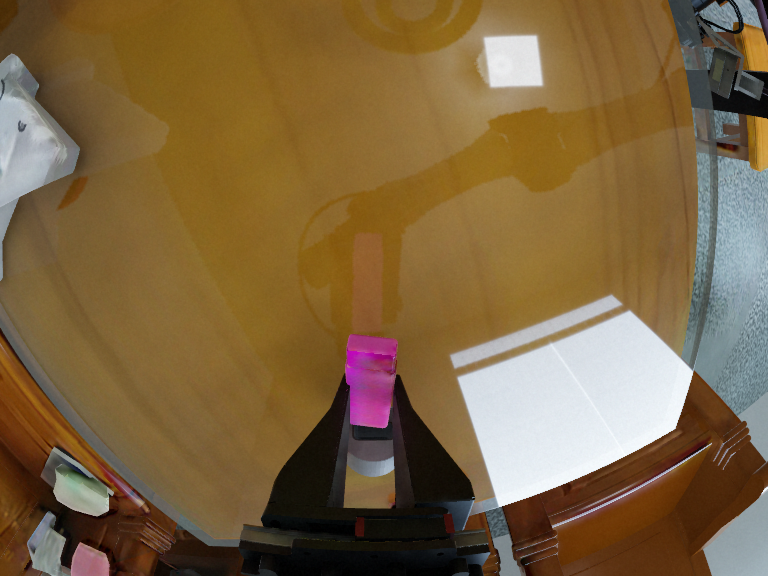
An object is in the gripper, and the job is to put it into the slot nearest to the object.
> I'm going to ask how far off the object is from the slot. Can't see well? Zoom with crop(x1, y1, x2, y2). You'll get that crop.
crop(300, 330, 440, 470)
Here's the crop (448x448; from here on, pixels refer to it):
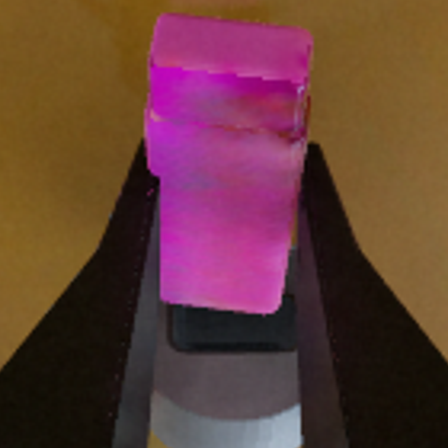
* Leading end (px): (219, 286)
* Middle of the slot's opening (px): (235, 323)
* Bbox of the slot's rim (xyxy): [173, 295, 298, 350]
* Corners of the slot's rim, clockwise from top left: (174, 296), (295, 295), (298, 349), (173, 350)
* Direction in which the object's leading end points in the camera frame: [-0.06, 0.70, 0.71]
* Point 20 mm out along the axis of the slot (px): (238, 278)
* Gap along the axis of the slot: 12.0 mm
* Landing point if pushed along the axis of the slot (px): (218, 313)
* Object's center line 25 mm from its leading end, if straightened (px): (221, 222)

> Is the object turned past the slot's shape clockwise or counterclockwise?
clockwise

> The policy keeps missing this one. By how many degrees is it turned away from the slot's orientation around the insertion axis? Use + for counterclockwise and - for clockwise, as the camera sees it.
-8°

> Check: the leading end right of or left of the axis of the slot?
Left

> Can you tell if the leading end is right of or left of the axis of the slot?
Left

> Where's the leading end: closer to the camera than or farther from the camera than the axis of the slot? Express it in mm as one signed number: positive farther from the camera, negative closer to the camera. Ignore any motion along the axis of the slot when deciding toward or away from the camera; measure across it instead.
1.9

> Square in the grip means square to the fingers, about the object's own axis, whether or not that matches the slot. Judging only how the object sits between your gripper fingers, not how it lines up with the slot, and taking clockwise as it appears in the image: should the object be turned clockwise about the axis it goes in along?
No

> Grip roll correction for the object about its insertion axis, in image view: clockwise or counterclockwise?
counterclockwise
